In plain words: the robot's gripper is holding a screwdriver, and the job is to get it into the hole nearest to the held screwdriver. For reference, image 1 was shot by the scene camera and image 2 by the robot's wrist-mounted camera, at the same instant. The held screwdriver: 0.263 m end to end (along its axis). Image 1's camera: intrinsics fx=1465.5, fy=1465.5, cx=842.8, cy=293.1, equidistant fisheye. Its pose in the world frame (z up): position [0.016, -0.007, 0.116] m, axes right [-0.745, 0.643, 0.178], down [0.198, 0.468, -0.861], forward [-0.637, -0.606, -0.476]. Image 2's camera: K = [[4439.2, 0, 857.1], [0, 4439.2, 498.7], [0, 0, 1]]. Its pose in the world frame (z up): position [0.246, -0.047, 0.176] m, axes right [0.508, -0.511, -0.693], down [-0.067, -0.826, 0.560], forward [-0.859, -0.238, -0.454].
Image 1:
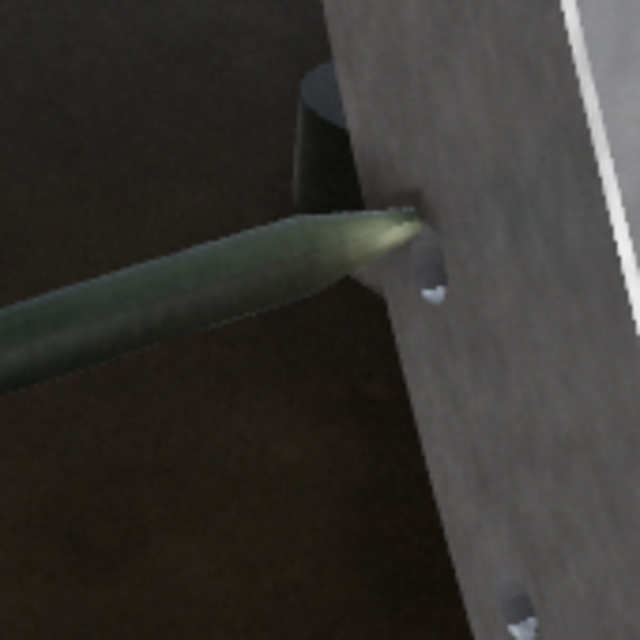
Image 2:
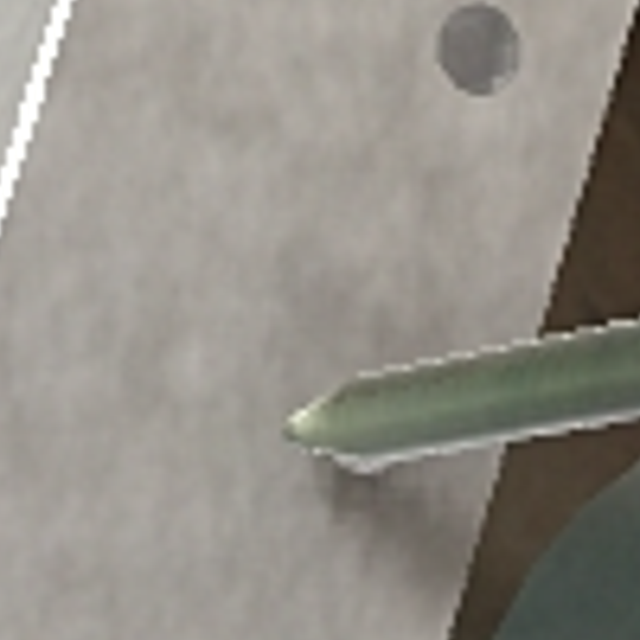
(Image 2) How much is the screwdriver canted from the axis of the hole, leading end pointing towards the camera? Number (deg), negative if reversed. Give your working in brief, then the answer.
If it were straight, the screwdriver would be seen about 24° from end-on
It's seen about 34° from end-on
Its back end leans 34 - 24 = 10° further from the camera, so its leading end points nearer to the camera
Answer: 10
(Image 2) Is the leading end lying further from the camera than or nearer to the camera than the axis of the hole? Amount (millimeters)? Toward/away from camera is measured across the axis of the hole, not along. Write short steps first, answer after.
Image 2: leading end at (295, 432), hole at (365, 425)
Image 1: leading end at (416, 221), hole at (428, 262)
Let g be the gap along the axis, d the offset away from image 2's camera, and s the offset downward in image 2
s ≈ -0.4 mm
In image 2 it looks -4.6 mm out along the axis: 0.42 g + 0.91 d = -4.6
In image 1 it looks 0.3 mm out along the axis: 0.91 g + 0.34 d + 0.23 s = 0.3
Solving: g = 2.8 mm, d = -6.3 mm
Answer: 6.3 mm nearer
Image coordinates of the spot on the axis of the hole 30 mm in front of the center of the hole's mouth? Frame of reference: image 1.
(61, 343)
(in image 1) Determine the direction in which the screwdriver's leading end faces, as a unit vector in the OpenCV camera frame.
[0.81, -0.29, 0.51]
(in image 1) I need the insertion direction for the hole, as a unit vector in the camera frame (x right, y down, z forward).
[0.75, -0.20, 0.64]
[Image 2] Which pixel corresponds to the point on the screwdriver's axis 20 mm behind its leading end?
(468, 400)
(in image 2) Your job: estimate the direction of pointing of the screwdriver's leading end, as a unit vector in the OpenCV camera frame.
[-0.65, 0.09, 0.76]
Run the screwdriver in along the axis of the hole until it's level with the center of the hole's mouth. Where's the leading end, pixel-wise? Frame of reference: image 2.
(279, 435)
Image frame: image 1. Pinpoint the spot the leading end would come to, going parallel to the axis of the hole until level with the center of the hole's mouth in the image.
(448, 215)
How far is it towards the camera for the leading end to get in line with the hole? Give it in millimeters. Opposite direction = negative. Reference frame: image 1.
-5.4
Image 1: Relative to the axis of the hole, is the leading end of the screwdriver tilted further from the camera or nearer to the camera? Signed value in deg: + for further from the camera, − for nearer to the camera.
-8
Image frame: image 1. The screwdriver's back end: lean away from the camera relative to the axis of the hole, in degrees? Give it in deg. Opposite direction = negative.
8
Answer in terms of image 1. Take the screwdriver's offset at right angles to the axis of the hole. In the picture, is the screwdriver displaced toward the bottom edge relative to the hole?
No
